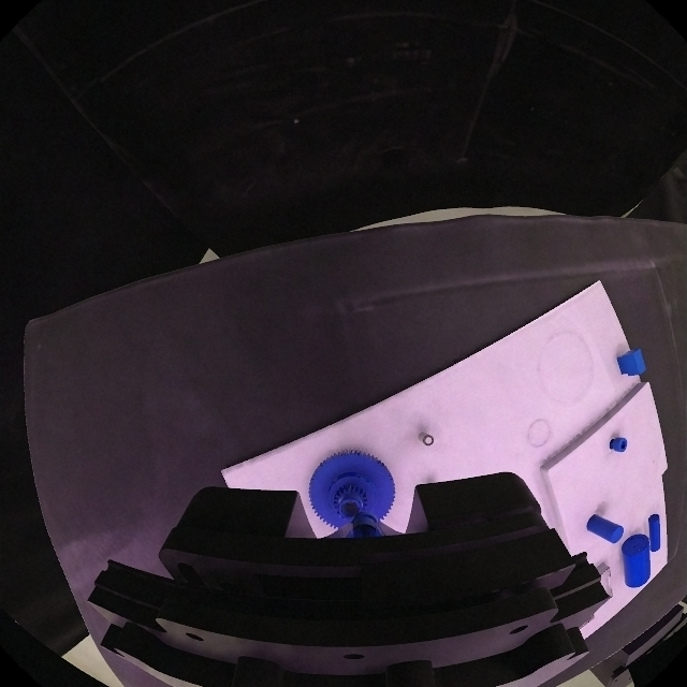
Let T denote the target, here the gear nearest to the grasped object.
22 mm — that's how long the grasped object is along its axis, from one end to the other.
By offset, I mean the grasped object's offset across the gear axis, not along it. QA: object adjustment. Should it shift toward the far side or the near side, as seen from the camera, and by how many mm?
Far side, 1.8 mm
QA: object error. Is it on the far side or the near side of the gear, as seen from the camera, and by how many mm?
Near side, 1.8 mm
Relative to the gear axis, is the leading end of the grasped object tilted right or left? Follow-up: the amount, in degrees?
1 deg right
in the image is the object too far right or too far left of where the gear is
too far right
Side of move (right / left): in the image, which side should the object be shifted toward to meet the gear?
Left
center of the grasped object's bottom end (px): (364, 522)
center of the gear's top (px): (350, 509)
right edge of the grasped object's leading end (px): (377, 522)
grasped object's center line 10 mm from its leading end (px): (364, 531)
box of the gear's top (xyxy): [337, 498, 362, 520]
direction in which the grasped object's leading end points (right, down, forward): [0.06, 0.10, 0.99]
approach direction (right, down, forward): [0.04, 0.16, 0.99]
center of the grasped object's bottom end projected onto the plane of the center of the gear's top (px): (363, 506)
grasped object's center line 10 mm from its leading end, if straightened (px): (364, 530)
